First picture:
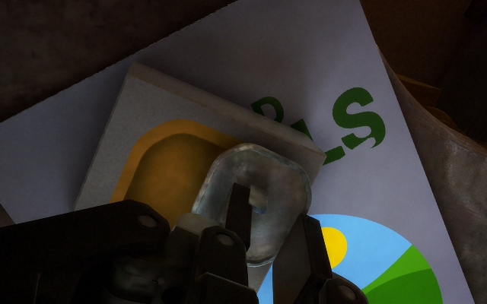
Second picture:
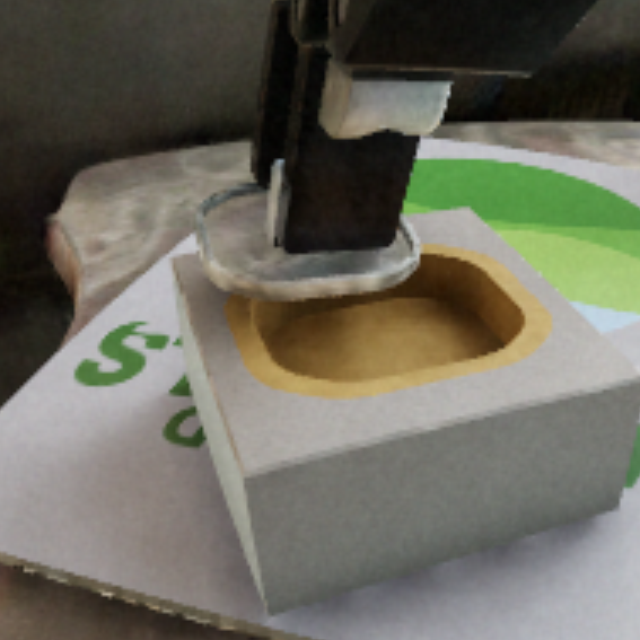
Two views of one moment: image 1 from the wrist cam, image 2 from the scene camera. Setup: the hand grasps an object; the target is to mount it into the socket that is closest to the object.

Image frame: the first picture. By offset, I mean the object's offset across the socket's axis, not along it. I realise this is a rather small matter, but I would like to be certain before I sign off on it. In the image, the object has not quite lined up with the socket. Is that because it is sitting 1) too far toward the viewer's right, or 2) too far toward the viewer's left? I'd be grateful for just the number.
1
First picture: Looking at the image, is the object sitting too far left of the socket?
No
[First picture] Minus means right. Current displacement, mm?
-20.1 mm
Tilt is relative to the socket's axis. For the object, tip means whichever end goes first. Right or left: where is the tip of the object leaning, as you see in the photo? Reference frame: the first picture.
right
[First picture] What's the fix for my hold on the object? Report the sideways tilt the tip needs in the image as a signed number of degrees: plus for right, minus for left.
-12°
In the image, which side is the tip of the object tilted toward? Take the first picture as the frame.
Right
